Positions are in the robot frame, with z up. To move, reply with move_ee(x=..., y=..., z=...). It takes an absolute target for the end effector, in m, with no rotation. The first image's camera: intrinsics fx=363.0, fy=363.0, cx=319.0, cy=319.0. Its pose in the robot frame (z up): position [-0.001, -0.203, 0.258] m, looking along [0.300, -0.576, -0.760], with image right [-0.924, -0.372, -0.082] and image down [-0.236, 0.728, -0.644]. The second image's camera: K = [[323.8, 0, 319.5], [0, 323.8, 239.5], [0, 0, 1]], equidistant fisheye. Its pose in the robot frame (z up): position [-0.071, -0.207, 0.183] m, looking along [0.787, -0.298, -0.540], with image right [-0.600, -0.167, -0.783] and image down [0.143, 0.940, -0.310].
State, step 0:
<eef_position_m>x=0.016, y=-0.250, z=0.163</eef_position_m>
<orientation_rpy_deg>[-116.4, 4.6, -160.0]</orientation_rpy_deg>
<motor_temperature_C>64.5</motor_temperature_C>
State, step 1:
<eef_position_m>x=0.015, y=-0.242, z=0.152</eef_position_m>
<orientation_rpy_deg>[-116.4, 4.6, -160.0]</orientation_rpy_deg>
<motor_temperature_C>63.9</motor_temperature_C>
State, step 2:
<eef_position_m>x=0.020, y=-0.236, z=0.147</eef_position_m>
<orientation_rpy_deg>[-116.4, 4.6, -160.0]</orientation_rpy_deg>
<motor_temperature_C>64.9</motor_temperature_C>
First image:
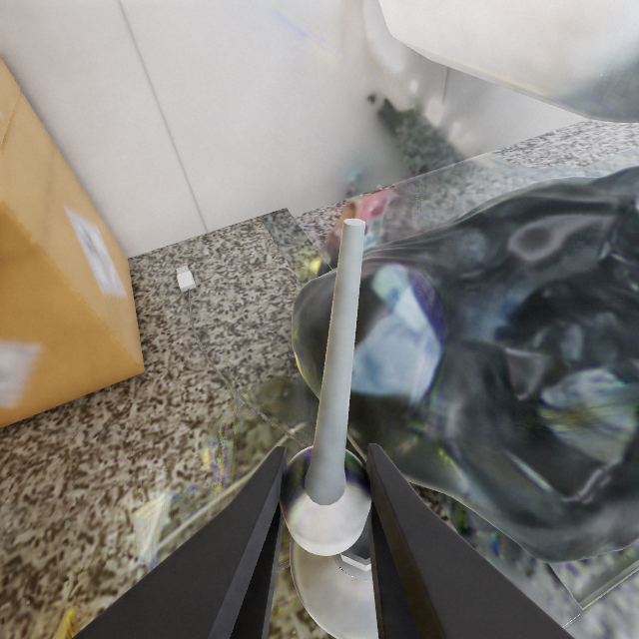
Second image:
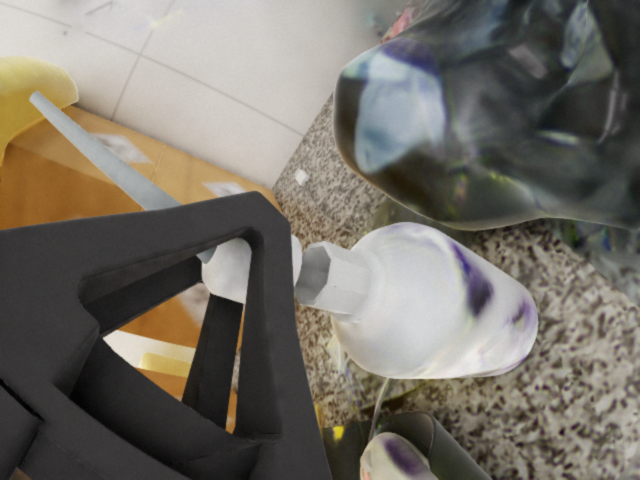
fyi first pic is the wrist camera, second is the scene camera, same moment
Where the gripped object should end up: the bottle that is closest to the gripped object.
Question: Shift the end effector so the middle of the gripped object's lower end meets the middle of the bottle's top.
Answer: move_ee(x=0.008, y=-0.236, z=0.142)
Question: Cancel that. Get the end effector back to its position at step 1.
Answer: move_ee(x=0.015, y=-0.242, z=0.152)
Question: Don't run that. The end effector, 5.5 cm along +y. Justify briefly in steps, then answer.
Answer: Now at x=0.020, y=-0.236, z=0.147
Move by x=0.000, y=0.055, z=0.000
x: 0.020 + 0.000 = 0.020
y: -0.236 + 0.055 = -0.181
z: 0.147 + 0.000 = 0.147
Final answer: move_ee(x=0.020, y=-0.181, z=0.147)
